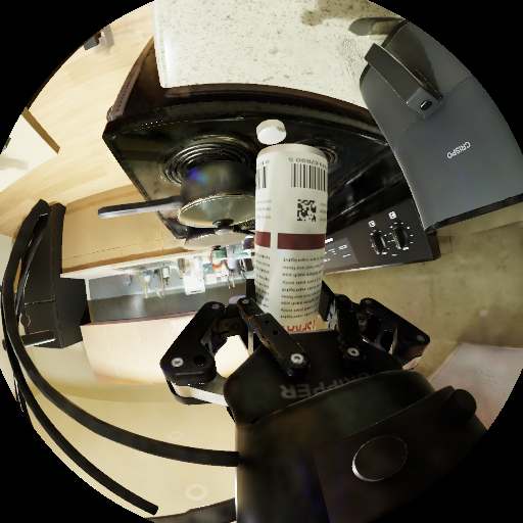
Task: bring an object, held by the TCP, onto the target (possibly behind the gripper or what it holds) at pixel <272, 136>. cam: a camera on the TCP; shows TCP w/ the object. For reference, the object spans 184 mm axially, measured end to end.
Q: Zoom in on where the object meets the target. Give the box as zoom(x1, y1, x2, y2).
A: zoom(200, 80, 450, 330)
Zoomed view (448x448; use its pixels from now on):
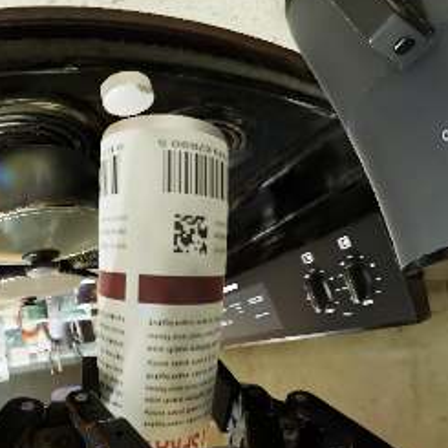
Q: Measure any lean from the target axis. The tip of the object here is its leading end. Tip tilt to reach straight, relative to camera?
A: 15° away from the camera.
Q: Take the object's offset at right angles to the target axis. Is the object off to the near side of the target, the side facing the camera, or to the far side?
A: near
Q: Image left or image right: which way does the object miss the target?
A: Image right
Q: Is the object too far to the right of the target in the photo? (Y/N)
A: Y
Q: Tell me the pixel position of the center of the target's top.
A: (129, 101)
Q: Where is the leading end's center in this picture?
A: (164, 134)
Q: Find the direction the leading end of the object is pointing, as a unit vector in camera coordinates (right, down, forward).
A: [0.02, -0.97, -0.23]
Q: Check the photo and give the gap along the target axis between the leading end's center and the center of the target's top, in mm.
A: 34.8 mm
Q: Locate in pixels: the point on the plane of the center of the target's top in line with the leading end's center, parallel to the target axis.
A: (146, 78)
